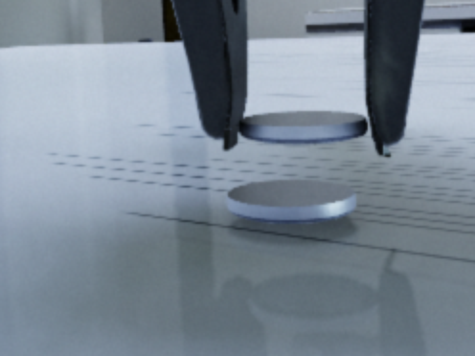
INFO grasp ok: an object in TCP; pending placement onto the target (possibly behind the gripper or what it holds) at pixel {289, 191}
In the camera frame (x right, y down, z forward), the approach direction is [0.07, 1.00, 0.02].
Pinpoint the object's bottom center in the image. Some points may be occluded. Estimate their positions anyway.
[302, 137]
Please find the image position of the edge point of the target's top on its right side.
[355, 190]
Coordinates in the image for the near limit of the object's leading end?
[304, 147]
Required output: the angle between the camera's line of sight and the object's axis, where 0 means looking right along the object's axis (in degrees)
82 degrees
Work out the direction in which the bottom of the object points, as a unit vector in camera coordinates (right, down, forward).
[0.05, 1.00, 0.01]
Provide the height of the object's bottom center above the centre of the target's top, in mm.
8 mm
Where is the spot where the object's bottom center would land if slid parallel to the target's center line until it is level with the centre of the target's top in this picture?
[306, 189]
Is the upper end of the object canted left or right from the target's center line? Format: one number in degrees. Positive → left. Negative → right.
-1
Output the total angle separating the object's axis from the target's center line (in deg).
1 degree
